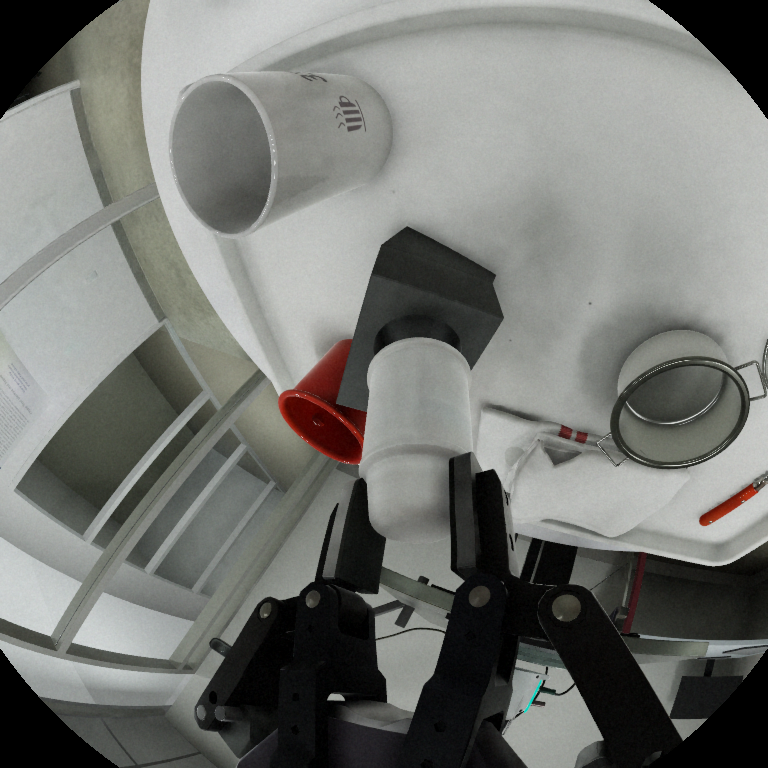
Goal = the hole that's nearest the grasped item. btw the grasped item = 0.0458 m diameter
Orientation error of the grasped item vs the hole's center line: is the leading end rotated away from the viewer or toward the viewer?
away
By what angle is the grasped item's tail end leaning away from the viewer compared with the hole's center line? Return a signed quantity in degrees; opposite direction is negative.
-2.7
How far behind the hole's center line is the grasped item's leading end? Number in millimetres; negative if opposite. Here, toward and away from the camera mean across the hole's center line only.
-10.8
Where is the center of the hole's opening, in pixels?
(417,351)
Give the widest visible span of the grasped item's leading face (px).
103
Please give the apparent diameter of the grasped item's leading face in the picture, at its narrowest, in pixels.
77
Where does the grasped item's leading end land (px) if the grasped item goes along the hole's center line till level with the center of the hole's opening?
(421,335)
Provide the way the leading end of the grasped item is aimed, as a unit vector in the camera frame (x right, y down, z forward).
[0.09, -0.68, 0.73]
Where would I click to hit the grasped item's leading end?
(419,379)
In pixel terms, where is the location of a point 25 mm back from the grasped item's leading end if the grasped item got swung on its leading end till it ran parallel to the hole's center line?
(416,424)
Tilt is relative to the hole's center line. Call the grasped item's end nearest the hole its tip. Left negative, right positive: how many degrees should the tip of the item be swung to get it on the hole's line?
1.6°
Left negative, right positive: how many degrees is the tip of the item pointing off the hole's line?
-1.6°
